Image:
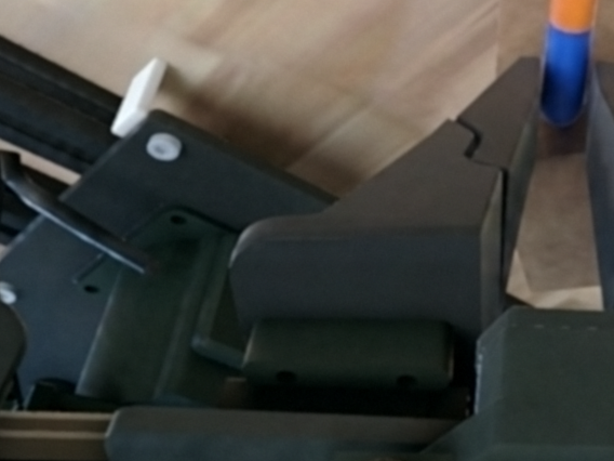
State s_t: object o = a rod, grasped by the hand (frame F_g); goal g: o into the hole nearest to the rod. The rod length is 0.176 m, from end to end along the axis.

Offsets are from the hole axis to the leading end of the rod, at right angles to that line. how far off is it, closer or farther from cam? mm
closer, 6.8 mm
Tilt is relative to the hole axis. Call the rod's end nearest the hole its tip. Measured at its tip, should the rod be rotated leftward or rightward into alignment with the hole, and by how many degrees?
Rightward, 15°
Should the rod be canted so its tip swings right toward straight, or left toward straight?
Right
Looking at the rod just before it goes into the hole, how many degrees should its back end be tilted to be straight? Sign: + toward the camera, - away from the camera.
+6°
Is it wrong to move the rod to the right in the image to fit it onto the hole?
No
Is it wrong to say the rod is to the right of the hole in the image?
Yes
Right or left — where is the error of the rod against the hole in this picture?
Left
